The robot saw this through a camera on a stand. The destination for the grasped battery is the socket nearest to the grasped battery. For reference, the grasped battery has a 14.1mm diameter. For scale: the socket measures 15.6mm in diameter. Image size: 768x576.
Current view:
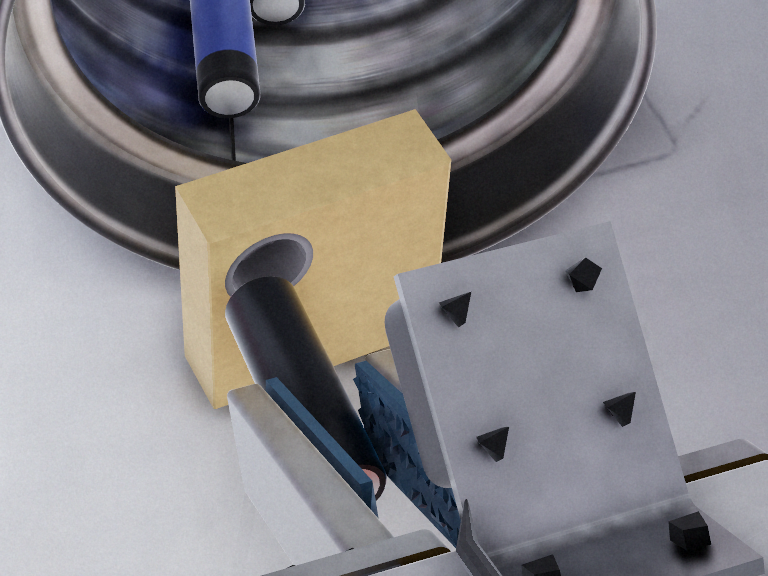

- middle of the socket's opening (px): (269, 268)
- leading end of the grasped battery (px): (257, 298)
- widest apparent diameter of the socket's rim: 81 px
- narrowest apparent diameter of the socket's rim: 48 px
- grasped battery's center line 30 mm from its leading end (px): (310, 409)
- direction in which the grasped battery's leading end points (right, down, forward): [-0.35, -0.65, 0.67]
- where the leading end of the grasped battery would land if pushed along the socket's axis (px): (238, 265)
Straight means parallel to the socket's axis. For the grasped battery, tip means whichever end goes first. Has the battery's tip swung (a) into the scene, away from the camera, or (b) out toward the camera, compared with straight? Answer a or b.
a
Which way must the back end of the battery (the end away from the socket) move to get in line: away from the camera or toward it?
Away from the camera
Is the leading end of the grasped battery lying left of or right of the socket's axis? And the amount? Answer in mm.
left, 5 mm
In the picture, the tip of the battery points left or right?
right
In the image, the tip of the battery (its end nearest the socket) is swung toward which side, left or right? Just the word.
right
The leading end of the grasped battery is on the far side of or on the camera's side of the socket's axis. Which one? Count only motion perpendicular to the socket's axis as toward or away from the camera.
camera's side
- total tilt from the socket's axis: 8.4°
